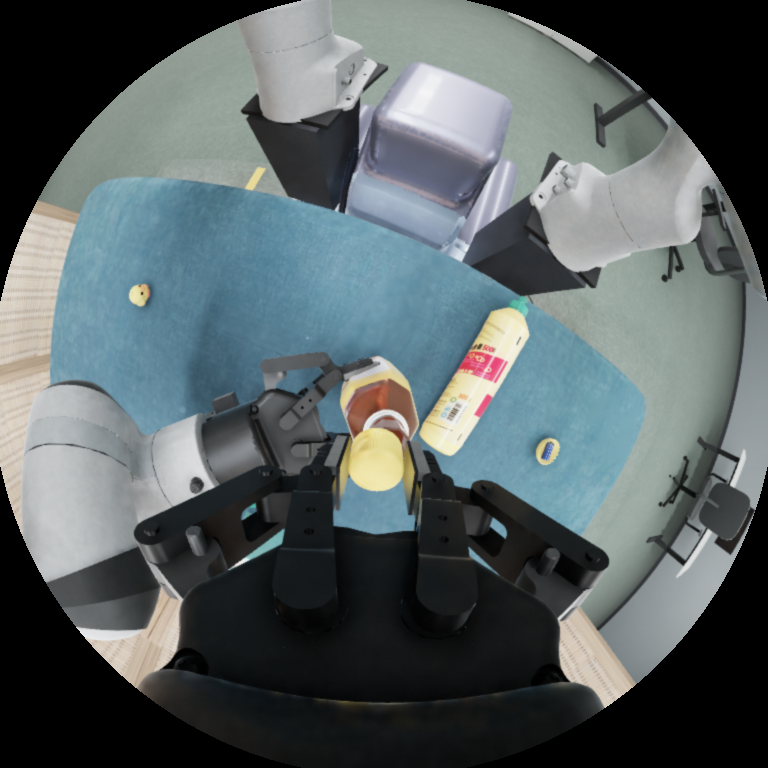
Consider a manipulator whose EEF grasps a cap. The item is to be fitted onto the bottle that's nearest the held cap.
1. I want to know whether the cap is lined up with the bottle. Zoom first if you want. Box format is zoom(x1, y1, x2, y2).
zoom(340, 390, 450, 500)
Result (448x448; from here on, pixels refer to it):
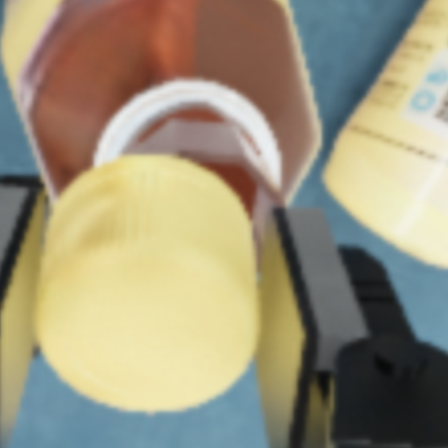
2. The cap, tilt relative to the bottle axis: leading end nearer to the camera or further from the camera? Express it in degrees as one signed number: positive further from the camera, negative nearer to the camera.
-10
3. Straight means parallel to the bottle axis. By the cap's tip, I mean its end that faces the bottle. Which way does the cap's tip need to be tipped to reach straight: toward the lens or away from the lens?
Away from the lens, by 10°.
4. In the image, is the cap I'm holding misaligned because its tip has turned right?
Yes
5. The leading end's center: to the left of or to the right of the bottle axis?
Left
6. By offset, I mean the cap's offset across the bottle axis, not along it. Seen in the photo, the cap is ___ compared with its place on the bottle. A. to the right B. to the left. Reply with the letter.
B
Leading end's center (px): (153,243)
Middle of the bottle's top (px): (202,228)
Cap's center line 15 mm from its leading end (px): (151,312)
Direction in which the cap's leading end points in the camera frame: [0.00, -0.38, 0.92]
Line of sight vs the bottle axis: 26°
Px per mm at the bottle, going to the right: 7.0
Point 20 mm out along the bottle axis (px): (219,293)
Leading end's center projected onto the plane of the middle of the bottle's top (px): (151,231)
